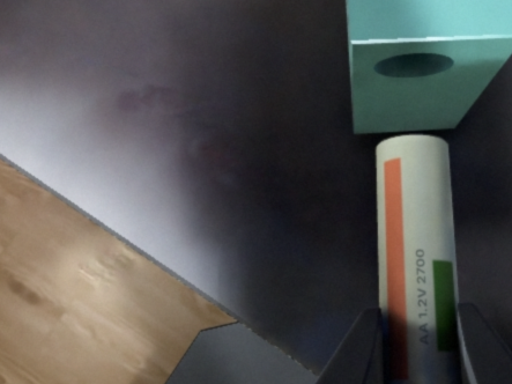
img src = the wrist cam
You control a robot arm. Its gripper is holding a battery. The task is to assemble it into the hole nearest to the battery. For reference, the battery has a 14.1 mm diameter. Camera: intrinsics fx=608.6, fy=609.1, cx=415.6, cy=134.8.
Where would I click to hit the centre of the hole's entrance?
(413, 66)

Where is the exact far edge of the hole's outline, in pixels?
(414, 77)

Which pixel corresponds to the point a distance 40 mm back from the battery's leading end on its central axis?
(421, 360)

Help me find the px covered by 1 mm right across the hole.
4.6

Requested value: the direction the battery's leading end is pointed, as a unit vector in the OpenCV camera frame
[-0.04, -0.93, 0.37]

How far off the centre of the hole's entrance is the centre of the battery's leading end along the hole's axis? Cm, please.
1.90 cm

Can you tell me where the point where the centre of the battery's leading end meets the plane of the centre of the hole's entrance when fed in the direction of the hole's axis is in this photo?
(405, 52)

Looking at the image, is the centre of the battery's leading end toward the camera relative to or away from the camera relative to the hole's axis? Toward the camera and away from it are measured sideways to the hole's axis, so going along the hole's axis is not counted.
toward

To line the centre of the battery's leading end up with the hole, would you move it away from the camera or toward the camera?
away

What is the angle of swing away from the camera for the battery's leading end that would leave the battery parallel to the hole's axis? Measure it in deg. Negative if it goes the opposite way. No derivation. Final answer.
-11

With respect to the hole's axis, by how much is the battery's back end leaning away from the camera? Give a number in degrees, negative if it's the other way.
-11

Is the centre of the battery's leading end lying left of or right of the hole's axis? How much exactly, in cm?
left, 0.16 cm

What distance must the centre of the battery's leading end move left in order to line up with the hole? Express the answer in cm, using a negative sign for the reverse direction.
-0.16

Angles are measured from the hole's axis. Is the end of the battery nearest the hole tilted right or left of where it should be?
right
